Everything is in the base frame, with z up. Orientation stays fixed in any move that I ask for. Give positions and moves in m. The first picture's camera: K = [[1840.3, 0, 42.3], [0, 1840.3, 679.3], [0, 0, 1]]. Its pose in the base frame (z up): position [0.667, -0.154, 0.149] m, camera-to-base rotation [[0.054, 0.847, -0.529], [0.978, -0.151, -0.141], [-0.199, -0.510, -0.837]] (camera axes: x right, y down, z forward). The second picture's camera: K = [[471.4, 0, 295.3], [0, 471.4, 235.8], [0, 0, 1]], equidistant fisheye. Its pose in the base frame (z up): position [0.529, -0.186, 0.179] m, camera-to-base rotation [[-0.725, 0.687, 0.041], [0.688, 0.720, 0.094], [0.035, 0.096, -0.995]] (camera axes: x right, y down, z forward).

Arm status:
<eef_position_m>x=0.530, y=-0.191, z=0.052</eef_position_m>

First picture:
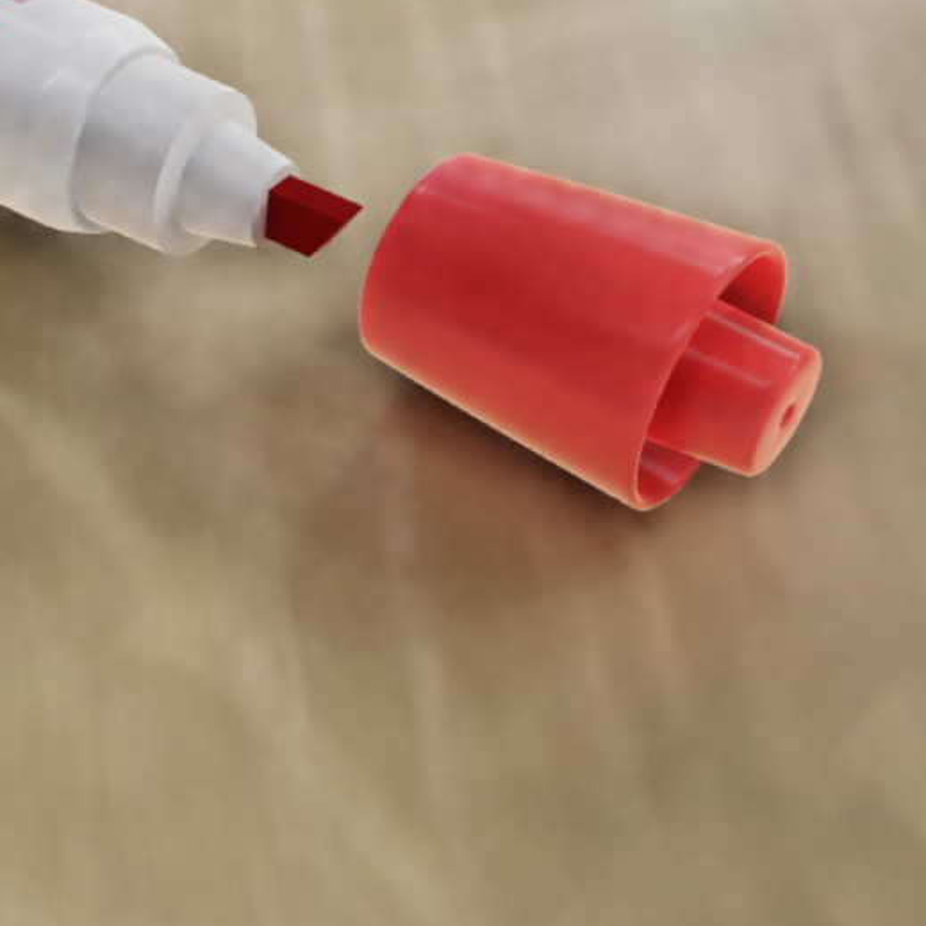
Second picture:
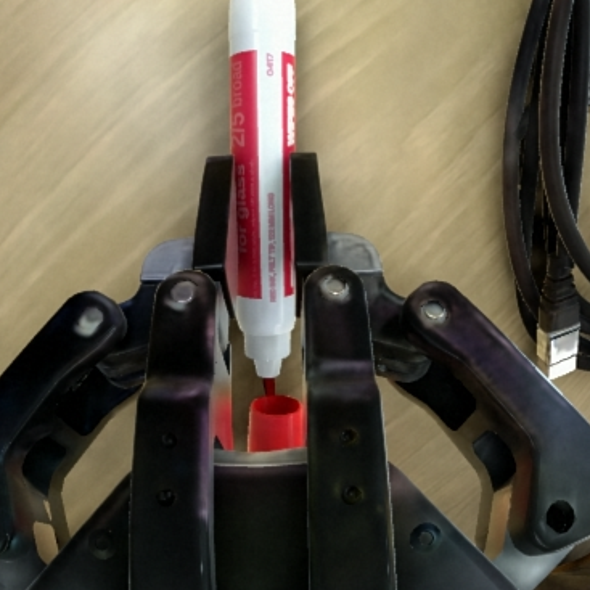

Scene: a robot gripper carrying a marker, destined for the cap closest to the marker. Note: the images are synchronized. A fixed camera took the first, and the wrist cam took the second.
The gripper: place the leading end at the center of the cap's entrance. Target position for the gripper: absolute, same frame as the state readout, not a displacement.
x=0.532, y=-0.186, z=0.050
